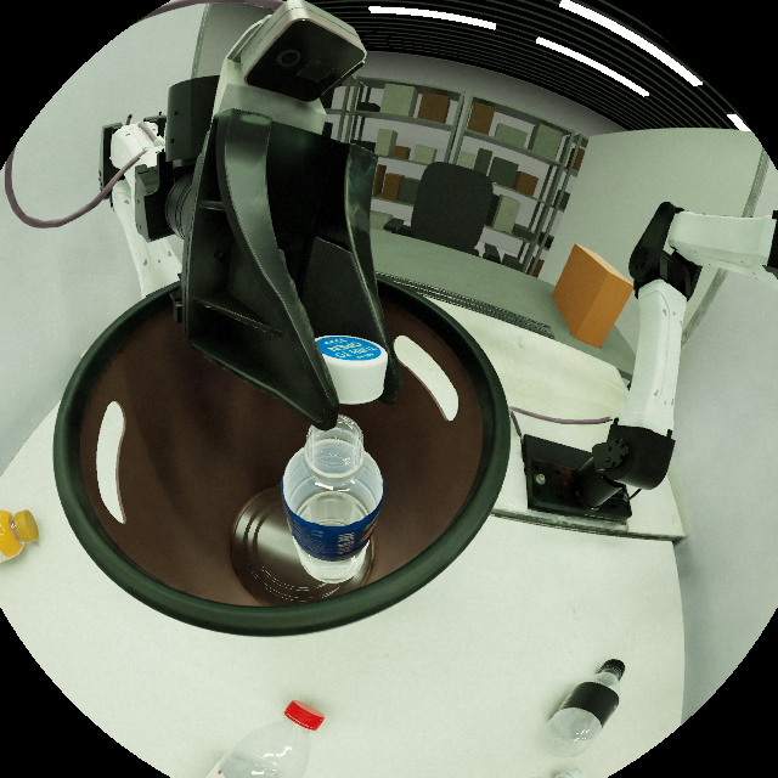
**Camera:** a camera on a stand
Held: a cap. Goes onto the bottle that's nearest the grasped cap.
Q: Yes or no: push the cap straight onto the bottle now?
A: No. Tilt the cap's upper end 16.9° to the near side, pivoting on its bottom. Shift the cap 1.5 mm left. Then push it straight on.
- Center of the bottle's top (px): (335, 433)
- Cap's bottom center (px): (343, 383)
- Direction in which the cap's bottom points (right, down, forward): [-0.17, 0.88, 0.44]
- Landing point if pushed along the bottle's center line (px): (338, 434)
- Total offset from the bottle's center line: 1.6 mm
